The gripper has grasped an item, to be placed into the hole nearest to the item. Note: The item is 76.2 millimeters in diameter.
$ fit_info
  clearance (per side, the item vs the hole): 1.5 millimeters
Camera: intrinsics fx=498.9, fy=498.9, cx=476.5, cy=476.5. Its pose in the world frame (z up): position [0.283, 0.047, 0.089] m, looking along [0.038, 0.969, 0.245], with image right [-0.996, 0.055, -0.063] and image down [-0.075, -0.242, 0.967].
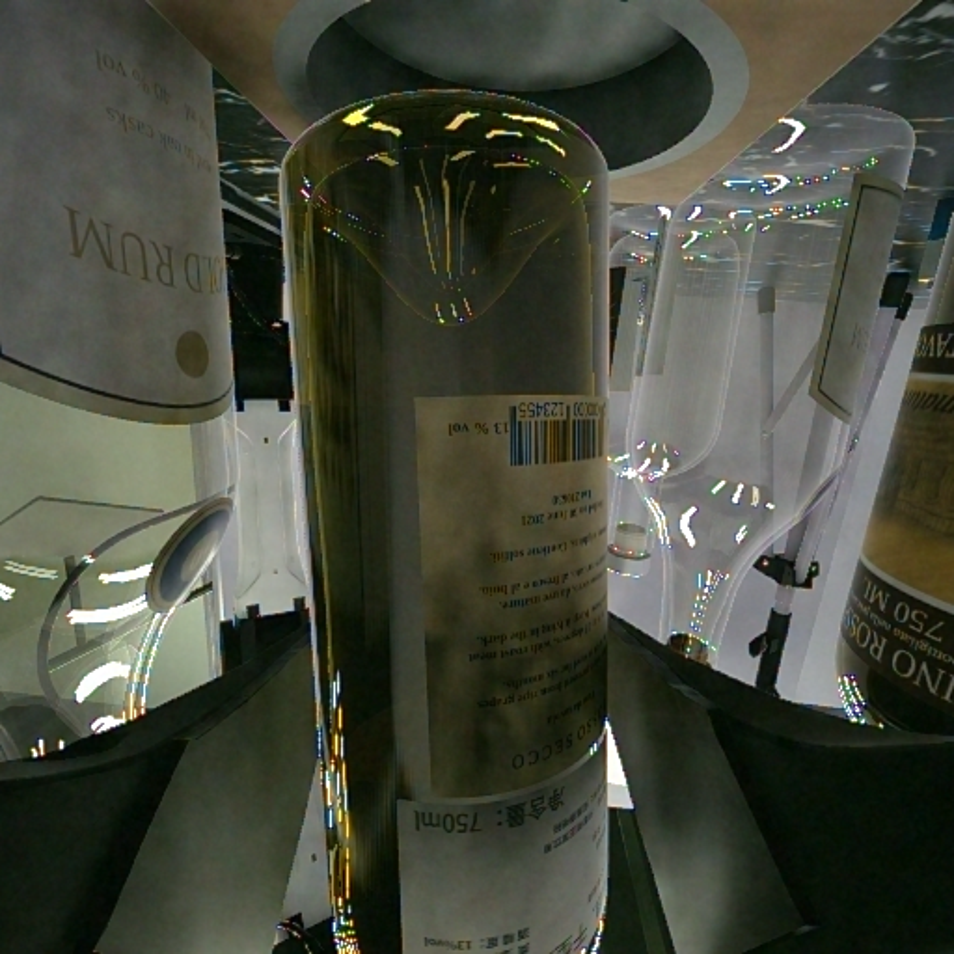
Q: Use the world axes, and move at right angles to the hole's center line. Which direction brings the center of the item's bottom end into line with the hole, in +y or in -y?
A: -y
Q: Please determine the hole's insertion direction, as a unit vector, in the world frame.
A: [0.00, 0.00, -1.00]
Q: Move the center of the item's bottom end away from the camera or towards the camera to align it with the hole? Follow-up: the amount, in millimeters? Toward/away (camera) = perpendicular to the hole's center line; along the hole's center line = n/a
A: 15 mm towards
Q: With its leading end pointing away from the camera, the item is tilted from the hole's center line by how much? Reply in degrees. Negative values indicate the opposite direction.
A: 8
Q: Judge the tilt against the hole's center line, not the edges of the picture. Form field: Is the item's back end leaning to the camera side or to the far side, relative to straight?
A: The back end leans 8° to the camera side.
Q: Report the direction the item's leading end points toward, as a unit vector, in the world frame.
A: [0.10, 0.13, -0.99]
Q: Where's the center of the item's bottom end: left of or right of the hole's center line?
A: left
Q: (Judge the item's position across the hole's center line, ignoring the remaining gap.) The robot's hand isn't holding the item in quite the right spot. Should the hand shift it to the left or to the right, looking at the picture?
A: It should shift it to the right.
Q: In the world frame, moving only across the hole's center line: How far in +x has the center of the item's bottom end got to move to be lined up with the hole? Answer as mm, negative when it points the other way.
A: -14
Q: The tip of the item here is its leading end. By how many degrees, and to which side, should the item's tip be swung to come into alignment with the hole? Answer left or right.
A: 5 degrees, right
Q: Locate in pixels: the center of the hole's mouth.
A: x=506, y=116
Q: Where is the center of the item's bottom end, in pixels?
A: x=446, y=182
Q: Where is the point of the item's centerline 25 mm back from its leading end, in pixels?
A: x=450, y=290
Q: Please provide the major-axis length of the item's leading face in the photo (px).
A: 314
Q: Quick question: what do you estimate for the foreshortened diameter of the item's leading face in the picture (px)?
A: 157
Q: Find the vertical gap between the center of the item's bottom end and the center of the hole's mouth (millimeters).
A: 9
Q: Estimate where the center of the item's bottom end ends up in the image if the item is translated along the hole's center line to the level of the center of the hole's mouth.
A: x=448, y=140
